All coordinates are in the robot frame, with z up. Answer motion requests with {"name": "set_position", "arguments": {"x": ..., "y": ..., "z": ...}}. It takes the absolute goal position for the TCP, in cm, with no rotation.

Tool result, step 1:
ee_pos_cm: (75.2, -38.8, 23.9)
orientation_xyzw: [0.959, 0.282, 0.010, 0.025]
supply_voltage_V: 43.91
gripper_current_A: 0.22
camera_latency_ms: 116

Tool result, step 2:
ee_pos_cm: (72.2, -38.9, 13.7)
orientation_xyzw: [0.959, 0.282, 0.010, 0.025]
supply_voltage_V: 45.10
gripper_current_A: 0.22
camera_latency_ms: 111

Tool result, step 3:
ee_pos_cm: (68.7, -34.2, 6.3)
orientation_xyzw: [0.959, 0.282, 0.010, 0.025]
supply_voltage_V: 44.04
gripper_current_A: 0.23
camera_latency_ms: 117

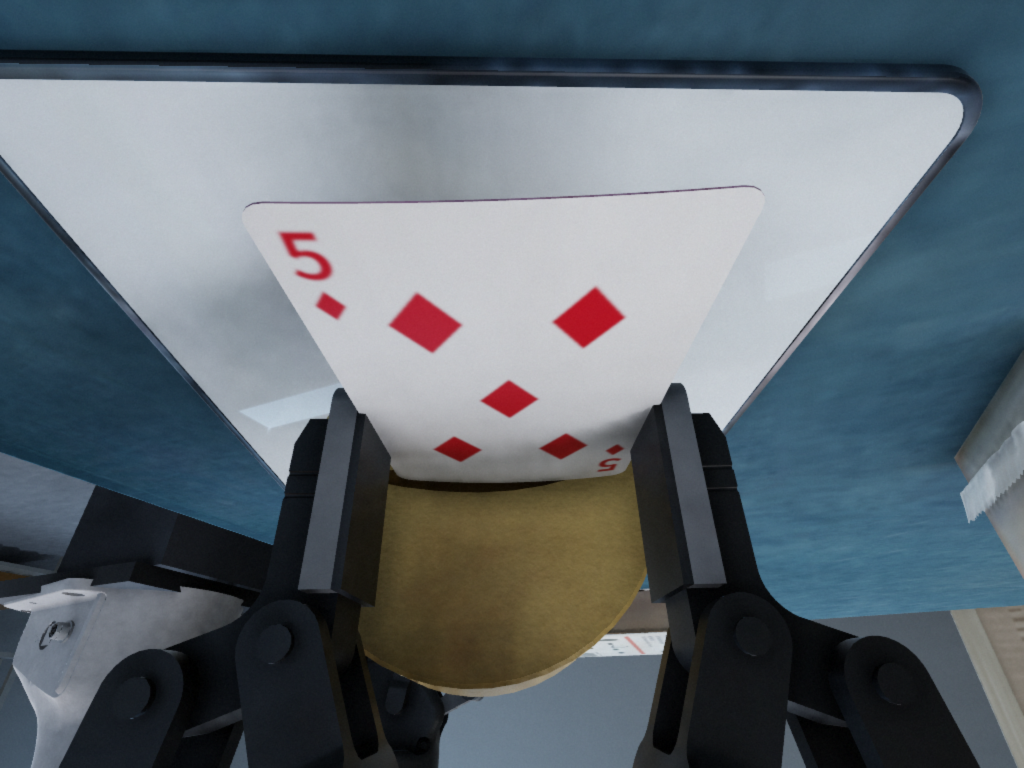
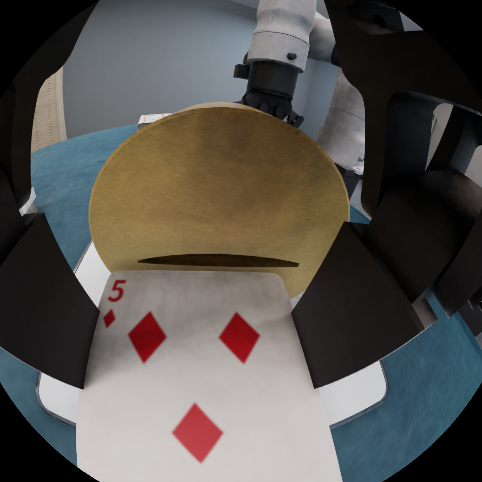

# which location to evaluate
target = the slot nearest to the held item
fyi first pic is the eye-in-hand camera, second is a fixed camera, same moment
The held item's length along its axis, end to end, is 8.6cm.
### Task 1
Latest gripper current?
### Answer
0.23 A
